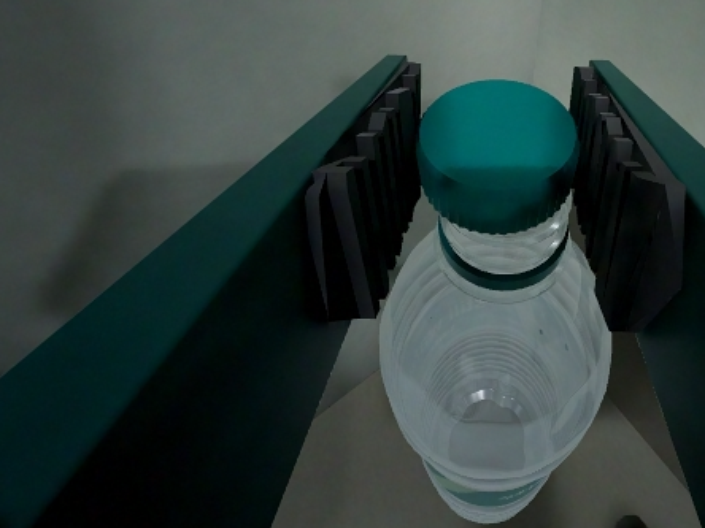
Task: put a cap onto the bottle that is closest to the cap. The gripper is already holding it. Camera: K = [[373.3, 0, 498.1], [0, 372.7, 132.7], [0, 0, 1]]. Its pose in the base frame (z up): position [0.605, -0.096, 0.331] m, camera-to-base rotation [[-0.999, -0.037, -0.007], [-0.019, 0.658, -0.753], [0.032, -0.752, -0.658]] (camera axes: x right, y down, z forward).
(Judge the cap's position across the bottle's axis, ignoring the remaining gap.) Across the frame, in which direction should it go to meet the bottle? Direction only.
right
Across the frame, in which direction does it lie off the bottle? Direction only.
left
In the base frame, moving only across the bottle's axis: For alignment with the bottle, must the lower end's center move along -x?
yes
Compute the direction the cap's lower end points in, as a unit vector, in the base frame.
[-0.01, -0.07, -1.00]
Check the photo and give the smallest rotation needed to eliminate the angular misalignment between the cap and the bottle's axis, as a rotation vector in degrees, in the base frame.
[4, -1, 0]
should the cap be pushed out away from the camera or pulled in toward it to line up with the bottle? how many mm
pulled in toward the camera, 2.8 mm
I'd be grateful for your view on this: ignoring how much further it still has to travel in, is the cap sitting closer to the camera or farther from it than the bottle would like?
farther
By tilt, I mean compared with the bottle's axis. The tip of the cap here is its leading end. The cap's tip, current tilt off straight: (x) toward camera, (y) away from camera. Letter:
y
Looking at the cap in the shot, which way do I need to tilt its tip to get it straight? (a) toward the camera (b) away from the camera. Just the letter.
a
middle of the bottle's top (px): (505, 186)
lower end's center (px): (497, 167)
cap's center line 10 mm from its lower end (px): (497, 134)
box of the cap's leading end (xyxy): [420, 116, 572, 235]
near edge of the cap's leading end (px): (492, 235)
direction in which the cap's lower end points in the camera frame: [-0.02, 0.70, 0.71]
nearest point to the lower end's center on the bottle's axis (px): (506, 177)
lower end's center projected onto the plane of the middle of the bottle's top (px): (496, 176)
